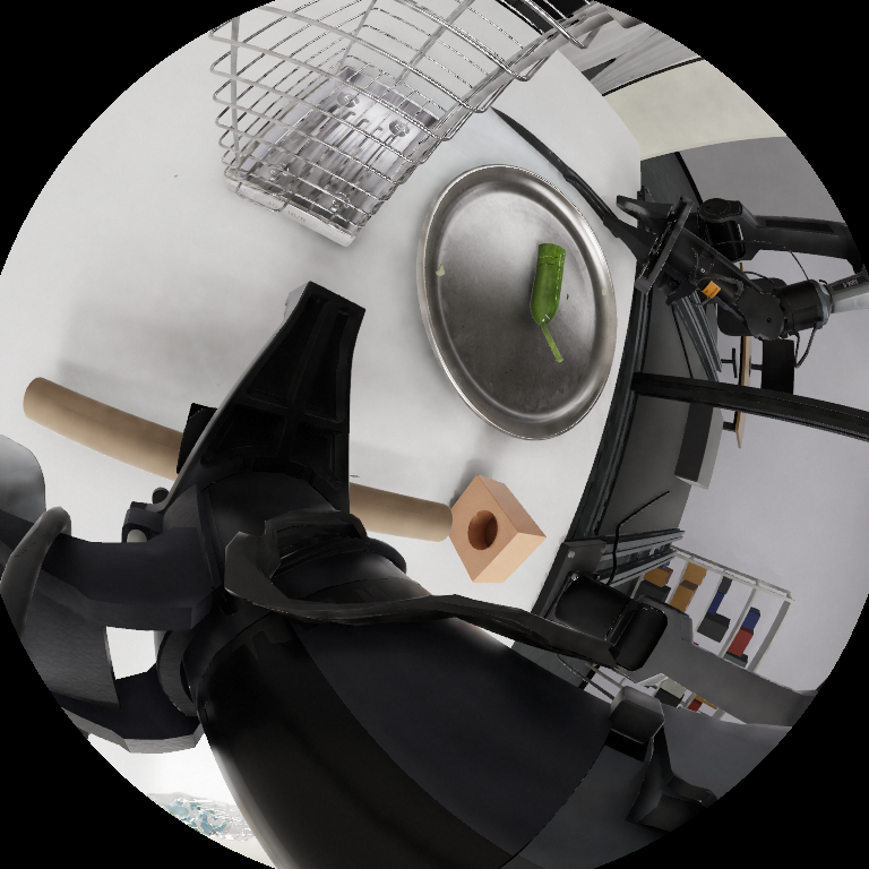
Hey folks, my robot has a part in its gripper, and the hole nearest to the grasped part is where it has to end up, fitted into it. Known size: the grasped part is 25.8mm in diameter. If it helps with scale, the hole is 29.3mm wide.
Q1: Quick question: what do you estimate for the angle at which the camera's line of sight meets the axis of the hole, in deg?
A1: 45 degrees
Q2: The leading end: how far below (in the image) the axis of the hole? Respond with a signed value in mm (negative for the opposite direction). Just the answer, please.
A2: +1
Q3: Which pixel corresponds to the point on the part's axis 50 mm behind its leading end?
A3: (372, 510)
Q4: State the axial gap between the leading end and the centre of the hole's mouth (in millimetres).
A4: 33 mm
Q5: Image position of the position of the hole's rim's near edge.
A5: (497, 532)
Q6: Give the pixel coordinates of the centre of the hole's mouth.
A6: (482, 530)
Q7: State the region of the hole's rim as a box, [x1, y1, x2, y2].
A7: [467, 510, 497, 550]
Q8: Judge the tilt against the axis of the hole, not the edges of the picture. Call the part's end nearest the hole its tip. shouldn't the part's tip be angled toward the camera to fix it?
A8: no
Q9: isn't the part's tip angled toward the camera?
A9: yes
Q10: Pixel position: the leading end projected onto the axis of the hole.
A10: (446, 523)
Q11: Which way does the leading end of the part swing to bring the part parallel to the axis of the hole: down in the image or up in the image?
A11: down
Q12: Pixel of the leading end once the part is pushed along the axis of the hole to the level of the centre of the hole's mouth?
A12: (478, 530)
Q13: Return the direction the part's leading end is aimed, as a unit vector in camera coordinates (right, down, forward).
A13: [0.84, 0.28, 0.47]
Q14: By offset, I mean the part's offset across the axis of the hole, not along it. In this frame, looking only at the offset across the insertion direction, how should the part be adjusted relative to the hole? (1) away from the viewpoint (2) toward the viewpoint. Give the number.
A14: 2
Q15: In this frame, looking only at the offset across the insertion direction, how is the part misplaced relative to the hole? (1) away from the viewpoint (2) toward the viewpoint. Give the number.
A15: 1
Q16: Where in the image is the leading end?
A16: (443, 523)
